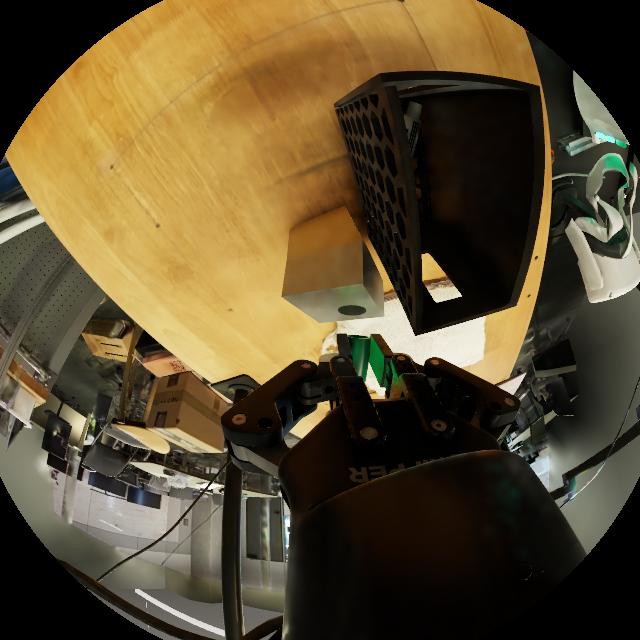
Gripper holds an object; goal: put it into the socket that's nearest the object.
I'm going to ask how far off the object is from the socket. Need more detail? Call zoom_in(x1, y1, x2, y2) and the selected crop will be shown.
zoom_in(290, 270, 410, 390)
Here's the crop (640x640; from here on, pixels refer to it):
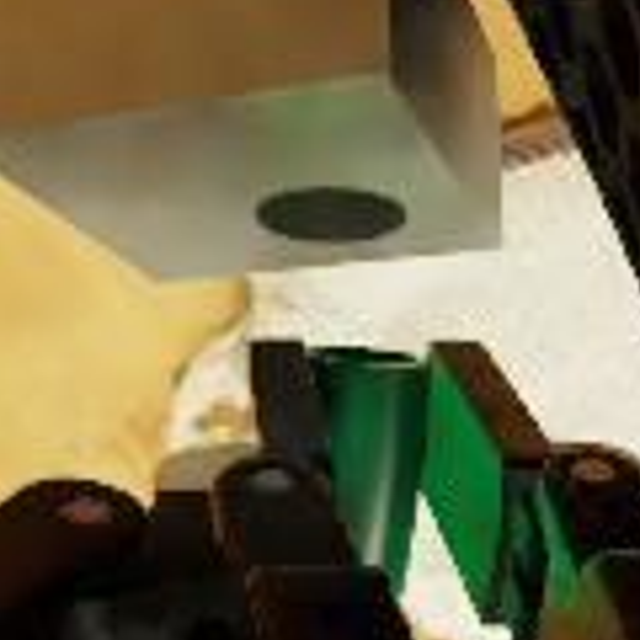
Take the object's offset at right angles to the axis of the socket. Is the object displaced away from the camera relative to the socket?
No
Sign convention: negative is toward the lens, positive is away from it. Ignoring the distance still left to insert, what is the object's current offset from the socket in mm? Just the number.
-7.9
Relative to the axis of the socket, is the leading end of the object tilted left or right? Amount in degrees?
Right, 4 deg
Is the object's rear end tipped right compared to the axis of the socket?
No
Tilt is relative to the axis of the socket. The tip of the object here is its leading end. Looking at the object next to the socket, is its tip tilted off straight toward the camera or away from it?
Its tip is tilted off toward the camera.
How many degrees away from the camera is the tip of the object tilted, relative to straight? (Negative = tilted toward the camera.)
-23°
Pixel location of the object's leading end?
[365, 355]
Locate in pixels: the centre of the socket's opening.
[331, 216]
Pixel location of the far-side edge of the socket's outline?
[331, 243]
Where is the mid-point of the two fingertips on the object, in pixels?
[360, 406]
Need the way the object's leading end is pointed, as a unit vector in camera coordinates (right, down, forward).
[0.07, -0.99, -0.08]
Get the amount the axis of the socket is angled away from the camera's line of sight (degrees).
68 deg
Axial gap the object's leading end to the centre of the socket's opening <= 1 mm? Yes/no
No
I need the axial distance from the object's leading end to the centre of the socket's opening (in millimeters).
22.7 mm
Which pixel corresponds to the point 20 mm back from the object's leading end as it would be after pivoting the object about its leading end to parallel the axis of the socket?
[361, 505]
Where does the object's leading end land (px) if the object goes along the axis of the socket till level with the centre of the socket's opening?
[367, 196]
